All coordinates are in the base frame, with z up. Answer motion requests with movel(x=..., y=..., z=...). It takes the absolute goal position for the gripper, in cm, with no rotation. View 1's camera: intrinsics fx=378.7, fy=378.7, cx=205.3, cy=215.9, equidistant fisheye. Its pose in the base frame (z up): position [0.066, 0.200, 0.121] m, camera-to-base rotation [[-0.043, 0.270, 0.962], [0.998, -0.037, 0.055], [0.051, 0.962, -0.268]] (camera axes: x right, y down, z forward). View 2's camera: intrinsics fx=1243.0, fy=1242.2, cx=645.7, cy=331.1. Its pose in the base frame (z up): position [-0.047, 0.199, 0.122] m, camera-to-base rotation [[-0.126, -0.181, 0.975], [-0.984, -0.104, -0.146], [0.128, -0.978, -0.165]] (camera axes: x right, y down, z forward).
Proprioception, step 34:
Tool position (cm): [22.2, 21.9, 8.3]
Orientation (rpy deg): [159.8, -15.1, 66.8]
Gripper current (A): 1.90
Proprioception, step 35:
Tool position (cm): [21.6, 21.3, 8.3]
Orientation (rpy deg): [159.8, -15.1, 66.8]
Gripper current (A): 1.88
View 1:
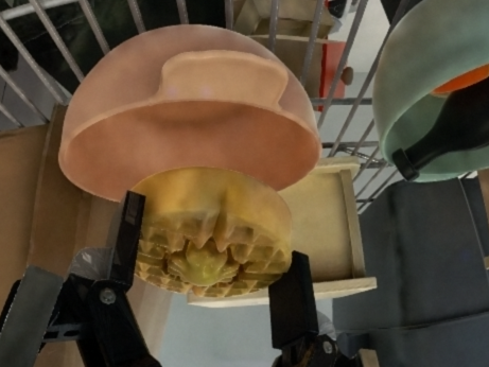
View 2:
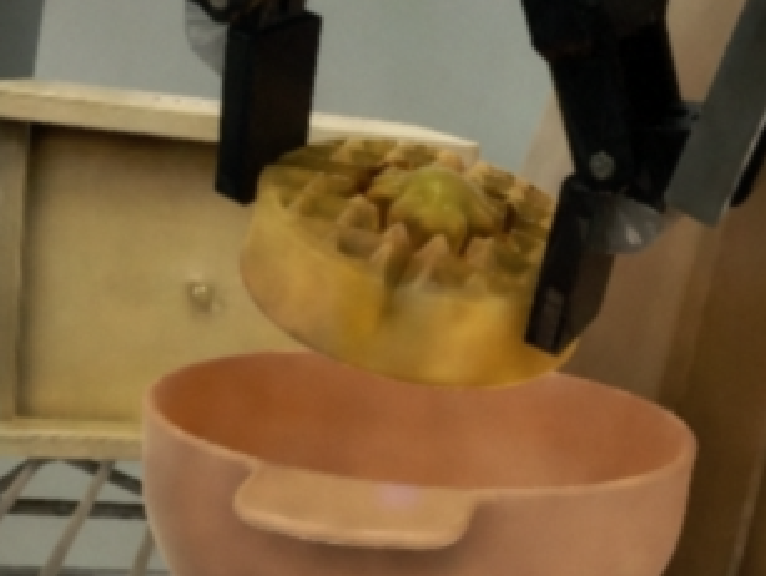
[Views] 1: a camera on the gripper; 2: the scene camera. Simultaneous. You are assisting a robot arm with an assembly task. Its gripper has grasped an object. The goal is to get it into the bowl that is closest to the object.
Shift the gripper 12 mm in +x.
movel(x=22.8, y=21.3, z=8.3)
